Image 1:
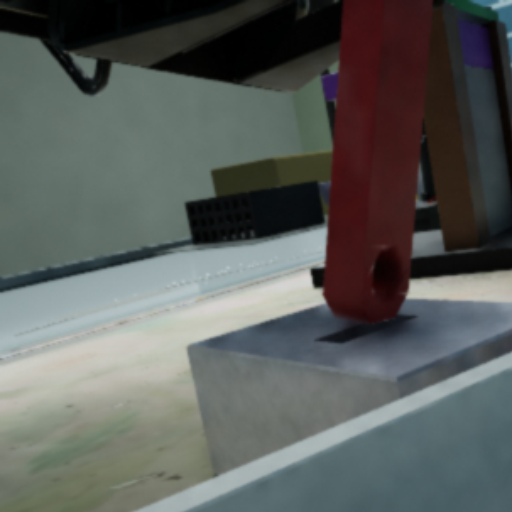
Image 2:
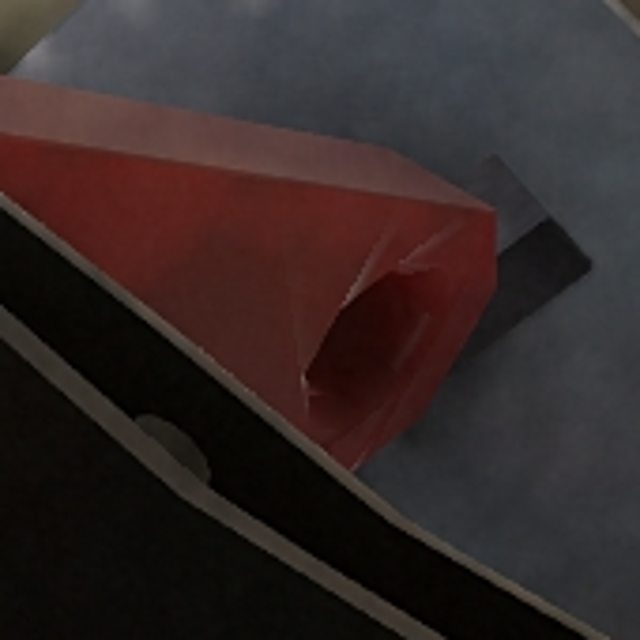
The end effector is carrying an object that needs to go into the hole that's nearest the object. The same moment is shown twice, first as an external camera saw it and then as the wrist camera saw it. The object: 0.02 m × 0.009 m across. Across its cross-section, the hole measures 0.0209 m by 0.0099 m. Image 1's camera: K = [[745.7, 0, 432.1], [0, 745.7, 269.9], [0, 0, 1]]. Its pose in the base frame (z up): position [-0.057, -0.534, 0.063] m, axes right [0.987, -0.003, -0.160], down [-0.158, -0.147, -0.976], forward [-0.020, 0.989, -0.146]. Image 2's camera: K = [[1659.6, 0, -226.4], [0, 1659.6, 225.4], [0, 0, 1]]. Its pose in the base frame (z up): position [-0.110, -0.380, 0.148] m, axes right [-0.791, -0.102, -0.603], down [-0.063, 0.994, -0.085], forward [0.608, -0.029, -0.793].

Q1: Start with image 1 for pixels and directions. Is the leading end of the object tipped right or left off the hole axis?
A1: left
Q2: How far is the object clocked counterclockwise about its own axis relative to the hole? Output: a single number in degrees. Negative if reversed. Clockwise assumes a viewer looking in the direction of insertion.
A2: 20
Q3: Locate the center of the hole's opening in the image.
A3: (367, 327)
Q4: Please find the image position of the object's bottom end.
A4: (365, 317)
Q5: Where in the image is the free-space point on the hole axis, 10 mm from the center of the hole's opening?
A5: (358, 281)
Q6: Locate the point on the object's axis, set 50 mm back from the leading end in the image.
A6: (384, 73)
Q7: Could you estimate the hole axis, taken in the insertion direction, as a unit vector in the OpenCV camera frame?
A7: [0.16, 0.98, 0.15]
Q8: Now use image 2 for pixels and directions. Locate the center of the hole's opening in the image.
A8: (416, 306)
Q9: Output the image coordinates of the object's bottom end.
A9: (407, 316)
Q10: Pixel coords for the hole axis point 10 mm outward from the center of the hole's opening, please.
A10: (369, 299)
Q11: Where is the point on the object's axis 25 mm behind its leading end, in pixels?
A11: (172, 298)
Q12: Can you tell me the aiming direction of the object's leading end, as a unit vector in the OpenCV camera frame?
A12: [0.78, 0.07, 0.62]
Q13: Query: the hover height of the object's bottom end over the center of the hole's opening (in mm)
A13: 2.0 mm
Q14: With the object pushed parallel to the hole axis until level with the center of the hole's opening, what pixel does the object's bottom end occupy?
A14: (416, 317)
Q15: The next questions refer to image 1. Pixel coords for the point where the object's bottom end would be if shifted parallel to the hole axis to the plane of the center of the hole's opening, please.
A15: (367, 327)
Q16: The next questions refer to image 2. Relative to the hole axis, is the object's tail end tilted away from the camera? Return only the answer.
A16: yes
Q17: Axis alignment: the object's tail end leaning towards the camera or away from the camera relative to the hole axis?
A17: away
